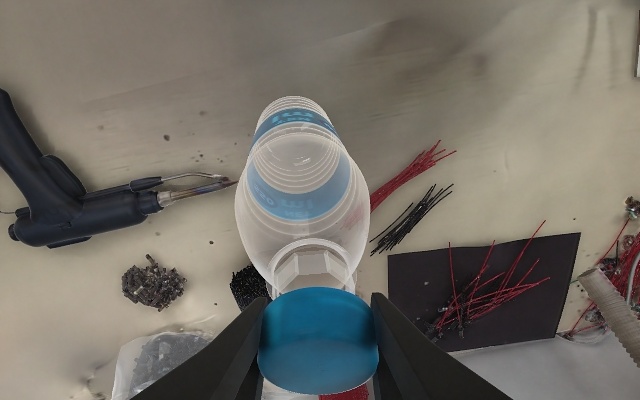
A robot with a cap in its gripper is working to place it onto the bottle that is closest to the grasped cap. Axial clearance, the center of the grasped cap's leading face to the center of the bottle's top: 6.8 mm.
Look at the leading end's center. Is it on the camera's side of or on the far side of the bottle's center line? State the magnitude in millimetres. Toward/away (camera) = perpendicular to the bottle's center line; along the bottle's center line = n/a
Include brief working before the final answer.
Leading end at (317, 321), bottle at (314, 304)
Gap along the axis ≈ 6.8 mm
Pushed straight on, it lands at (316, 306)
Its miss has a component of 1.8 px away from the camera
Scale that way ≈ 2.56 px/mm
Offset = 1.8 / 2.56 = 0.7 mm
So: far side, 0.7 mm
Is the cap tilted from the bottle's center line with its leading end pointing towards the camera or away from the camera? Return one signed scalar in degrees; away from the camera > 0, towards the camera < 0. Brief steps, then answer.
Leading end at (317, 321)
10 mm back along its center line: (318, 353)
If it were straight, that would be at (321, 348)
The difference has a component of 6.2 px away from the camera
At about 2.74 px/mm, that's 6.2 / 2.74 = 2.3 mm
Its rear end leans asin(2.3 / 10) = 13° that way, so its leading end points towards the camera
So: -13
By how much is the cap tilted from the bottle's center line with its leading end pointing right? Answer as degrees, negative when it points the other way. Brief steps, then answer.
Leading end at (317, 321)
10 mm back along its center line: (318, 353)
If it were straight, that would be at (321, 348)
The difference has a component of 3.9 px left
At about 3.71 px/mm, that's 3.9 / 3.71 = 1.1 mm
Its rear end leans asin(1.1 / 10) = 6° that way, so its leading end points right
So: 6
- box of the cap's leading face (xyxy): [262, 285, 373, 351]
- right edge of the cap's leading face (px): (373, 319)
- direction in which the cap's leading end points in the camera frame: [-0.01, -0.61, 0.79]
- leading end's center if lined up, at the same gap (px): (316, 319)
